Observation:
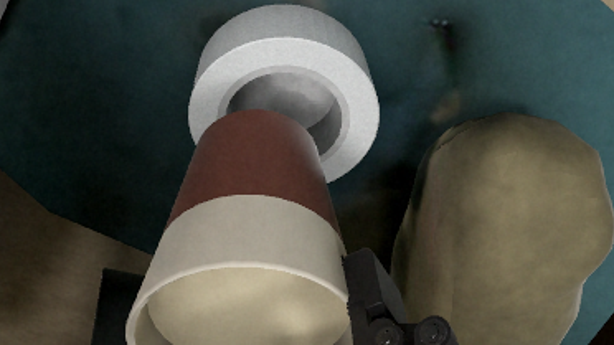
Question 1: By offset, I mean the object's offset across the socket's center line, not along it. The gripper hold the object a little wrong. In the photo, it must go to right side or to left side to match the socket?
Right side

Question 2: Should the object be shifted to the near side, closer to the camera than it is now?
No

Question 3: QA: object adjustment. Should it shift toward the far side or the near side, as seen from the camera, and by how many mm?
Far side, 9.1 mm
